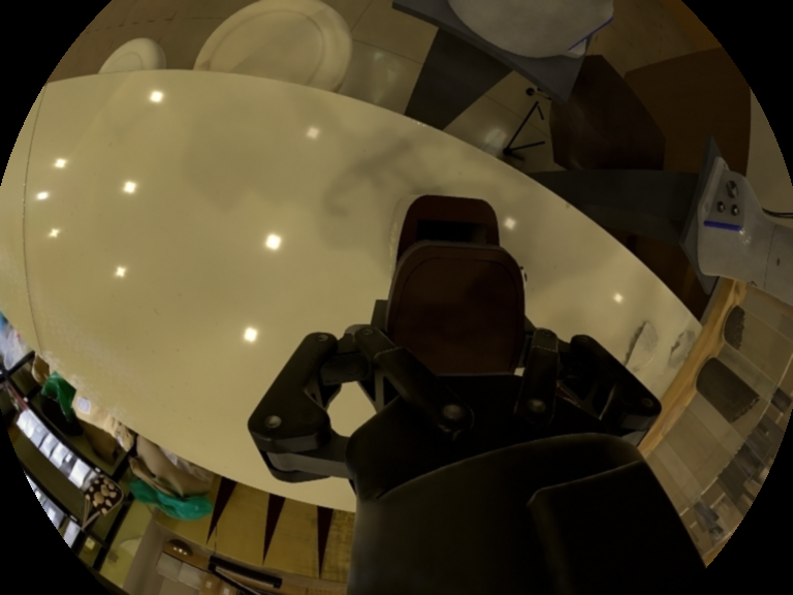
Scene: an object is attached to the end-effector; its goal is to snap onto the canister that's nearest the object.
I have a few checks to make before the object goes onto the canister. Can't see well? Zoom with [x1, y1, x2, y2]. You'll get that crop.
[230, 30, 640, 440]
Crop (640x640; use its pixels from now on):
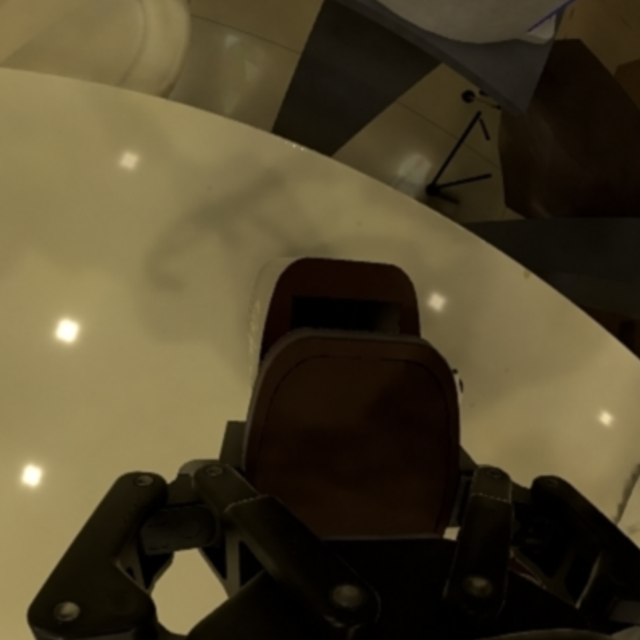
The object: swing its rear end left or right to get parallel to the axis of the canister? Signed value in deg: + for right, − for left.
5
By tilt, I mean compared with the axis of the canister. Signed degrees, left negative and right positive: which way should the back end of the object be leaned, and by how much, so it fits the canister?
+5°
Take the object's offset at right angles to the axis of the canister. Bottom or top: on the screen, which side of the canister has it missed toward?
bottom
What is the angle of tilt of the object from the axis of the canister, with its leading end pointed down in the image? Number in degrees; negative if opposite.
6
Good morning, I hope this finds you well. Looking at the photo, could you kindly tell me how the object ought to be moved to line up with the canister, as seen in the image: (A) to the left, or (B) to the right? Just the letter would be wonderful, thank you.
B
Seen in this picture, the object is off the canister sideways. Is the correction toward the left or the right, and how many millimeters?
Toward the right, 5.2 mm
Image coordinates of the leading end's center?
(347, 480)
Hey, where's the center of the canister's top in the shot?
(341, 380)
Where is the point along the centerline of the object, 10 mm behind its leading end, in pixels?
(352, 492)
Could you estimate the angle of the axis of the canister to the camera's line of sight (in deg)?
21 deg
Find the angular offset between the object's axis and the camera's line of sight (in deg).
25 deg
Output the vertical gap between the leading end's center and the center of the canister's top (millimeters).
35.0 mm
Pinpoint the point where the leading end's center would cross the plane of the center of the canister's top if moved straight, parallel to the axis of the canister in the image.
(325, 439)
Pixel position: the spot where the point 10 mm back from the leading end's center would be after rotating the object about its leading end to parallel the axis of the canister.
(355, 495)
